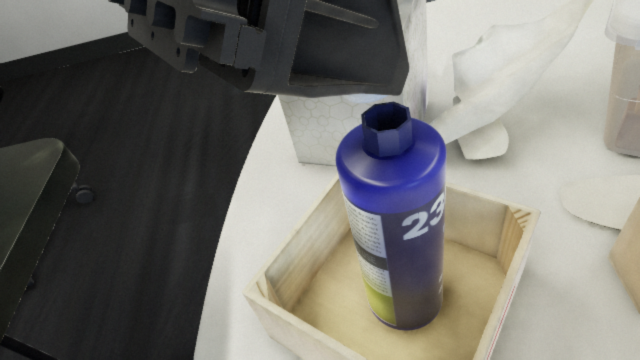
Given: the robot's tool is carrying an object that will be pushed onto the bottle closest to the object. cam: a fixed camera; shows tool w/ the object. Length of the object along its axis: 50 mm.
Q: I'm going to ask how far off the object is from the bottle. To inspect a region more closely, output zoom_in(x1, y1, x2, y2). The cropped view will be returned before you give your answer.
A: zoom_in(300, 30, 430, 160)
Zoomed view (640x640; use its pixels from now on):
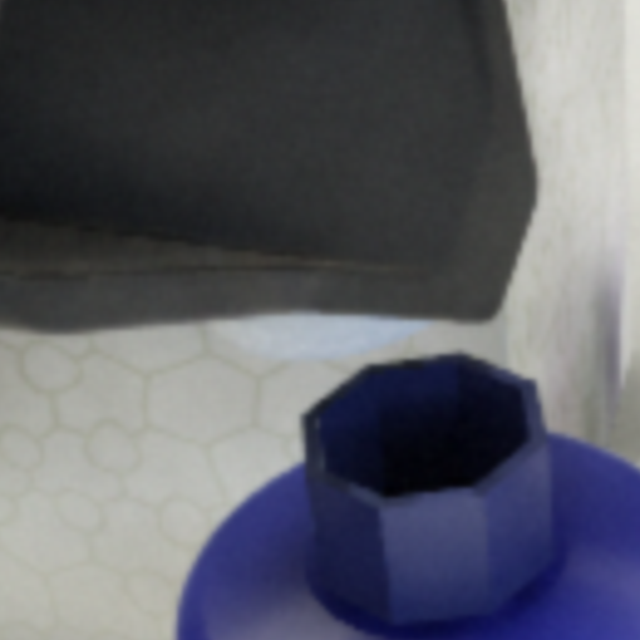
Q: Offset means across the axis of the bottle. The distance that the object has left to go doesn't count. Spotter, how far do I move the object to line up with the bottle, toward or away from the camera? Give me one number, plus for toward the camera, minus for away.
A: +14 mm
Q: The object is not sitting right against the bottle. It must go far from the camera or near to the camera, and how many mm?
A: Near to the camera, by 14 mm.
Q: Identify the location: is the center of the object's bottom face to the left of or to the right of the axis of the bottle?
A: left
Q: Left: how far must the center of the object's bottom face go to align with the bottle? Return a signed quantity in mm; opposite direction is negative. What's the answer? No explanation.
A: -4
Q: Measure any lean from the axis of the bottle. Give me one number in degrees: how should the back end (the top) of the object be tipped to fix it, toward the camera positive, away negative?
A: -3.6°
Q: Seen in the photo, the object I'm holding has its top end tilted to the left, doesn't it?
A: Yes
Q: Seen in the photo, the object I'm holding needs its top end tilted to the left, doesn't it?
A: No
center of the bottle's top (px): (421,427)
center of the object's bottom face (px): (352,255)
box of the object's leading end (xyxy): [202, 157, 508, 362]
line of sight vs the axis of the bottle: 52.9°
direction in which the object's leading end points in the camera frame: [0.34, 0.62, 0.70]
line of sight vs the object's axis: 54.8°
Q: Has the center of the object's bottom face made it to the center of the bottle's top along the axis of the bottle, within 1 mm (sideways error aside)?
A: no
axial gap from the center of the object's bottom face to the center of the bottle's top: 9 mm
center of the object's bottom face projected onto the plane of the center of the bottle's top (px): (362,343)
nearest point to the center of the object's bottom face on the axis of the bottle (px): (412,337)
